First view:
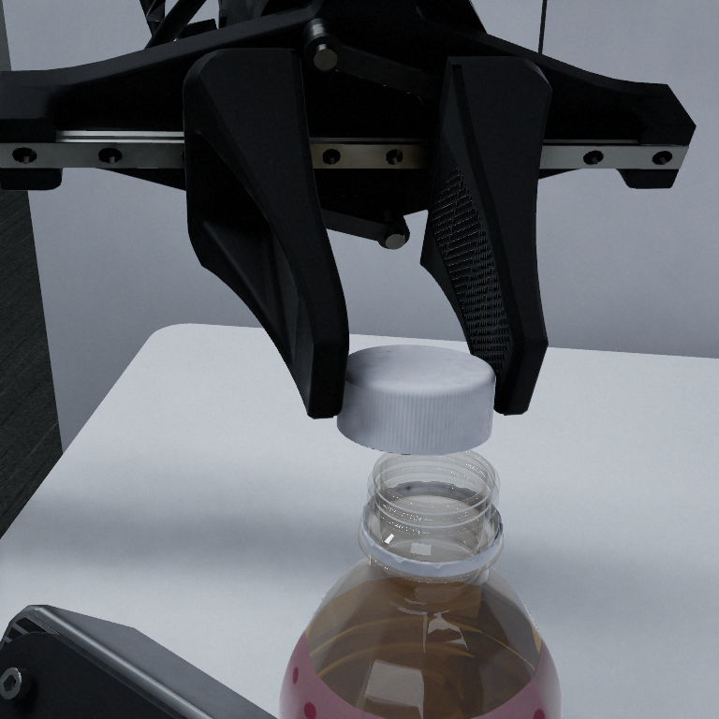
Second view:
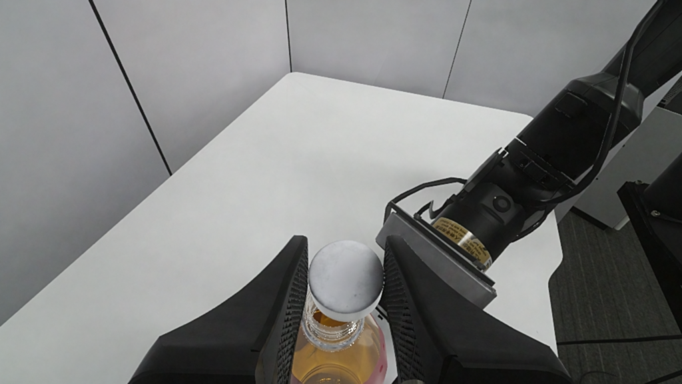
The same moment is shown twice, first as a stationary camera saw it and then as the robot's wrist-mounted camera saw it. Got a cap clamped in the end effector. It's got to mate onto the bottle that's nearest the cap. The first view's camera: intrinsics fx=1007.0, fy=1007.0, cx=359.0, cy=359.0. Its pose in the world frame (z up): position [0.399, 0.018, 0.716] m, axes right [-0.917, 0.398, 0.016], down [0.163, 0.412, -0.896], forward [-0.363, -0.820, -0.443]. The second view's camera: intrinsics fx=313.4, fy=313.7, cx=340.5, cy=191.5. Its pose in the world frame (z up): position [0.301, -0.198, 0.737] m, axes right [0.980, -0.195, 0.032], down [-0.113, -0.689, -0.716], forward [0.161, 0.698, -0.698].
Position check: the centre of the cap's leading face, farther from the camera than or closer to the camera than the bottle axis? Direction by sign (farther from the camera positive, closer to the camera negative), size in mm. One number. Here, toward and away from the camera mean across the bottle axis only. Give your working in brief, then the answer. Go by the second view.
The second view: bottom at [346, 284], bottle at [332, 302]
The first view: bottom at [413, 427], bottle at [435, 471]
Let g be the gap along the axis, d the offset away from the second view's camera, and s the offset to the right in the second view
s ≈ 5.4 mm
In the second view it looks 7.3 mm out along the axis: 0.44 g + 0.9 d - 0.04 s = 7.3
In the first view it looks 8.3 mm out along the axis: 0.84 g - 0.52 d - 0.14 s = 8.3
Solving: g = 12.2 mm, d = 2.4 mm
Final answer: +2.4
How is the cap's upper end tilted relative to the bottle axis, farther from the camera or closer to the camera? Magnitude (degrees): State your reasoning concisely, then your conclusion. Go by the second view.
If it were straight, the cap would be seen about 29° from end-on
It's seen about 20° from end-on
Its upper end leans 29 - 20 = 9° closer to the camera, so its bottom points farther from the camera
Final answer: 9° closer
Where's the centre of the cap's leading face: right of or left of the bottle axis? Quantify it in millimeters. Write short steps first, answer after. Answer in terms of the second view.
Bottom at [346, 284], bottle at [332, 302]
Gap along the axis ≈ 12.2 mm
Pushed straight on, it lands at [345, 298]
Its miss has a component of 12.2 px right
Scale that way ≈ 2.24 px/mm
Offset = 12.2 / 2.24 = 5.4 mm
Final answer: 5.4 mm right
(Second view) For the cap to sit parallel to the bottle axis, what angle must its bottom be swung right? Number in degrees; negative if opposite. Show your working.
Bottom at [346, 284]
10 mm back along its center line: [346, 275]
If it were straight, that would be at [347, 271]
The difference has a component of 1.2 px left
At about 2.51 px/mm, that's 1.2 / 2.51 = 0.5 mm
Its upper end leans asin(0.5 / 10) = 3° that way, so its bottom points right
Final answer: -3
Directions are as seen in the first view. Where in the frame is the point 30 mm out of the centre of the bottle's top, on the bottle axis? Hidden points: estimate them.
[442, 337]
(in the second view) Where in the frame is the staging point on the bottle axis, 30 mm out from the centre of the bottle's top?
[333, 265]
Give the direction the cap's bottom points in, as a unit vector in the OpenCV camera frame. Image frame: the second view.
[0.02, 0.60, 0.80]
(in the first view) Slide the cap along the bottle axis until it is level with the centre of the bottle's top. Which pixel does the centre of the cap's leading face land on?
[411, 479]
